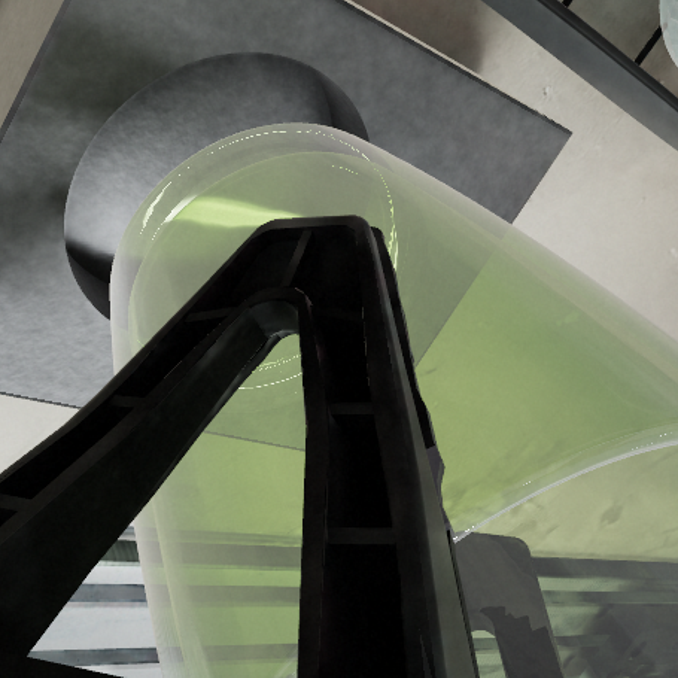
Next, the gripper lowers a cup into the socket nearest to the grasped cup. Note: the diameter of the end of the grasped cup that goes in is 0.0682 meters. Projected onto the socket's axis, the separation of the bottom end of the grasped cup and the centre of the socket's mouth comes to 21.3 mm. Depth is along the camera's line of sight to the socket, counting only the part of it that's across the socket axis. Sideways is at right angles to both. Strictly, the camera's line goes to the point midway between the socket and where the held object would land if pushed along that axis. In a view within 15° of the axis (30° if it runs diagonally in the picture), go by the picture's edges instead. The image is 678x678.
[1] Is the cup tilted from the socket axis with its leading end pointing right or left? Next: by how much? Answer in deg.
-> 3° right
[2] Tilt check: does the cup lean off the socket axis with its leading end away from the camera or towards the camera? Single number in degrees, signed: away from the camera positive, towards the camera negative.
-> -1
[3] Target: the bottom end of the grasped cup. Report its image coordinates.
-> (263, 260)
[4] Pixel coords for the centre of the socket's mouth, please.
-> (228, 209)
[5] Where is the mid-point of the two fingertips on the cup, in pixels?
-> (417, 426)
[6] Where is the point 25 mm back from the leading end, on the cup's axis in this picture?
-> (315, 341)
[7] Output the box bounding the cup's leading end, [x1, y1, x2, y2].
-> [108, 119, 402, 382]
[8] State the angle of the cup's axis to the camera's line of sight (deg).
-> 41
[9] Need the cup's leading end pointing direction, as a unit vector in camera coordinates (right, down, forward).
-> [-0.37, -0.50, 0.78]
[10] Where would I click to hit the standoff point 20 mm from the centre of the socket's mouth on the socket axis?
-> (265, 257)
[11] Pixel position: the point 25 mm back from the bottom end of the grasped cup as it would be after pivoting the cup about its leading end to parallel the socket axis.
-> (320, 335)
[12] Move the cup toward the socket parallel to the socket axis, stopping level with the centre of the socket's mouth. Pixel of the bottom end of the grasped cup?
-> (224, 209)
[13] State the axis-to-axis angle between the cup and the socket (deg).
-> 3
